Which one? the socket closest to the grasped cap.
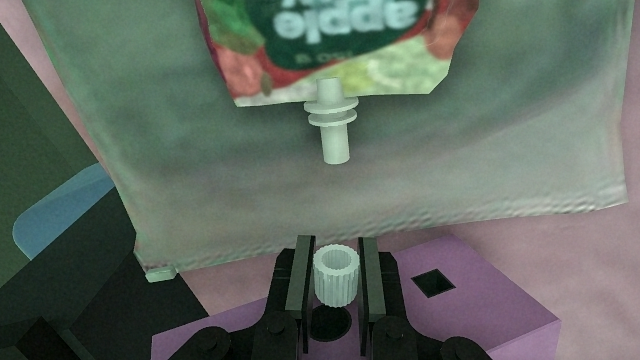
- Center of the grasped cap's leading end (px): (335, 293)
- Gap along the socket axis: 15 mm
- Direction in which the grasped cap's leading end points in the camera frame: [0.01, 0.87, 0.49]
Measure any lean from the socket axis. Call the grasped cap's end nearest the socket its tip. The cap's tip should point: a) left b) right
b
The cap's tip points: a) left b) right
a
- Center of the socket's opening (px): (327, 321)
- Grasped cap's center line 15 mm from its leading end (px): (336, 263)
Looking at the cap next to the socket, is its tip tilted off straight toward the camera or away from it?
Its tip is tilted off away from the camera.
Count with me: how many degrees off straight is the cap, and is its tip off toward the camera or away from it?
4 degrees, away from the camera.
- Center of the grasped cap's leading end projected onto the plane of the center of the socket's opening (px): (339, 321)
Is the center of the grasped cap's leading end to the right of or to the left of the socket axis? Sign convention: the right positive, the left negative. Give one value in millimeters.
5
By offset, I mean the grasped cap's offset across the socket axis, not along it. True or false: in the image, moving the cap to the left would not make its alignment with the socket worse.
True
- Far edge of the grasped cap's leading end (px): (333, 279)
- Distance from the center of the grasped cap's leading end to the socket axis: 5 mm
